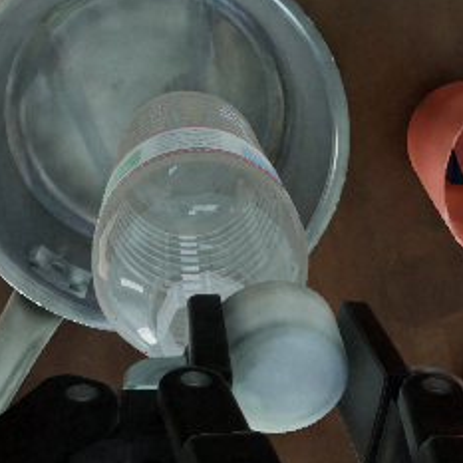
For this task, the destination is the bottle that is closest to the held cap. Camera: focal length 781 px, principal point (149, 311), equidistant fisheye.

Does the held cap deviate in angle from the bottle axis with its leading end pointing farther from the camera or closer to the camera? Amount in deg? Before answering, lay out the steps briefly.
Leading end at (271, 337)
10 mm back along its center line: (277, 363)
If it were straight, that would be at (277, 358)
The difference has a component of 4.7 px farther from the camera
At about 4.07 px/mm, that's 4.7 / 4.07 = 1.2 mm
Its back end leans asin(1.2 / 10) = 7° that way, so its leading end points closer to the camera
Answer: Closer, 7°
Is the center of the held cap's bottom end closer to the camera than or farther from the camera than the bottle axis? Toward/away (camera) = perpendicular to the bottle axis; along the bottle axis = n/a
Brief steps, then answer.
Leading end at (271, 337), bottle at (209, 338)
Gap along the axis ≈ 9.4 mm
Pushed straight on, it lands at (266, 319)
Its miss has a component of 7.9 px closer to the camera
Scale that way ≈ 3.78 px/mm
Offset = 7.9 / 3.78 = 2.1 mm
Answer: Closer
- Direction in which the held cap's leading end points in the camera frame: [0.00, -0.52, 0.85]
